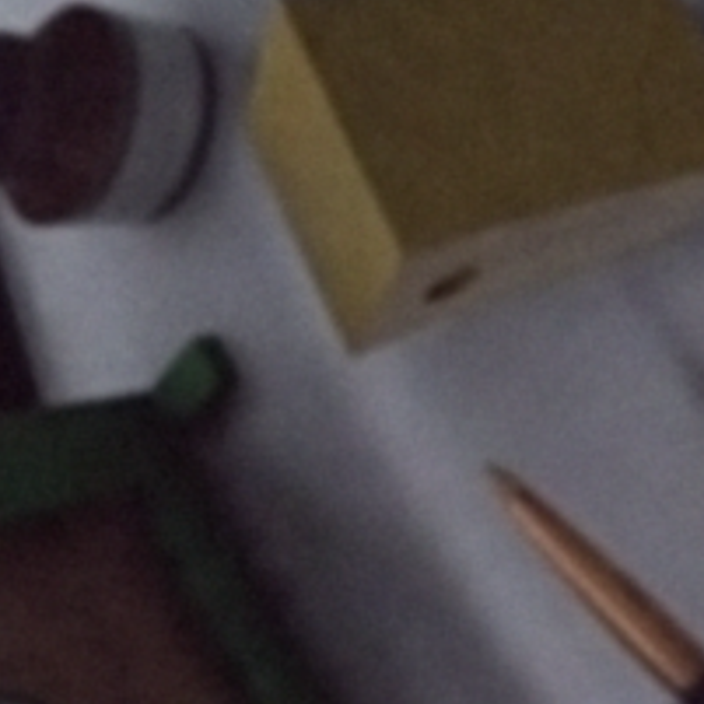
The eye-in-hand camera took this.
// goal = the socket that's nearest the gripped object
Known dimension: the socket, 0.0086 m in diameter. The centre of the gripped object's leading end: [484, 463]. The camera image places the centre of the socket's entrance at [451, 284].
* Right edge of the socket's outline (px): [480, 269]
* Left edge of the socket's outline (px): [422, 300]
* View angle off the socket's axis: 72 deg
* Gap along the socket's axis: 22.5 mm
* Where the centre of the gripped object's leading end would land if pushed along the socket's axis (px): [412, 323]
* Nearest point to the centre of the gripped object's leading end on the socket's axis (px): [528, 432]
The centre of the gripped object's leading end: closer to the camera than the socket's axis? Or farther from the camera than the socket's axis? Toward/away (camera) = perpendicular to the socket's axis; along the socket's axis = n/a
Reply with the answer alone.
Farther
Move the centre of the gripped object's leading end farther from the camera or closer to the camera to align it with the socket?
Closer
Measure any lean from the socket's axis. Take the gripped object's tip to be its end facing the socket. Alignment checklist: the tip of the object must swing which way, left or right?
right
